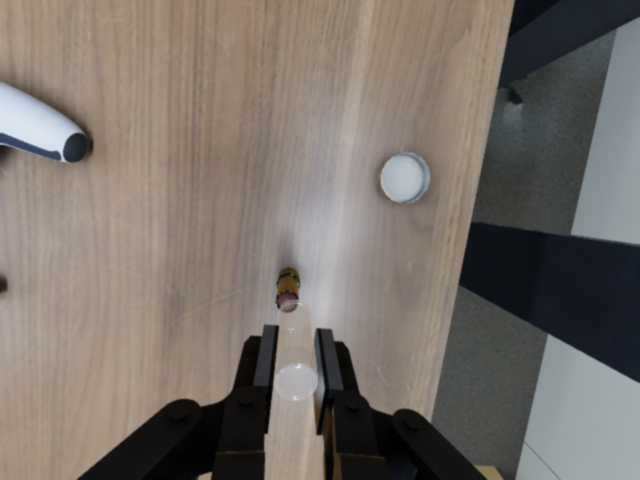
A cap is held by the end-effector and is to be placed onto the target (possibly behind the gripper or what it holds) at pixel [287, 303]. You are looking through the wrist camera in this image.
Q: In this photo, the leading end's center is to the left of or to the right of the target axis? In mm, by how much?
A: 4 mm right

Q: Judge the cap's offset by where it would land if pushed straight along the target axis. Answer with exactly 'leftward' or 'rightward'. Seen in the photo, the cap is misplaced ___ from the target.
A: rightward

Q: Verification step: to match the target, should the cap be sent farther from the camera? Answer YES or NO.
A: YES

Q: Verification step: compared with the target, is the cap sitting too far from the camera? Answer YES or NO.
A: NO

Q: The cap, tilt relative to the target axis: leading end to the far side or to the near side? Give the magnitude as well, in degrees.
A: 8 degrees to the near side

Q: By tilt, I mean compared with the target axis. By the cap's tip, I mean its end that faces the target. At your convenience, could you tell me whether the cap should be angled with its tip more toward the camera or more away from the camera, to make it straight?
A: Away
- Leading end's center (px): (294, 314)
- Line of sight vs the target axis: 19 degrees
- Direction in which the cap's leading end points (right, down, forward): [-0.09, -0.28, 0.96]
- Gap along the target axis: 27 mm
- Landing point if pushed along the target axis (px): (294, 299)
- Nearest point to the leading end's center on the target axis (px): (286, 319)
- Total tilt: 8 degrees
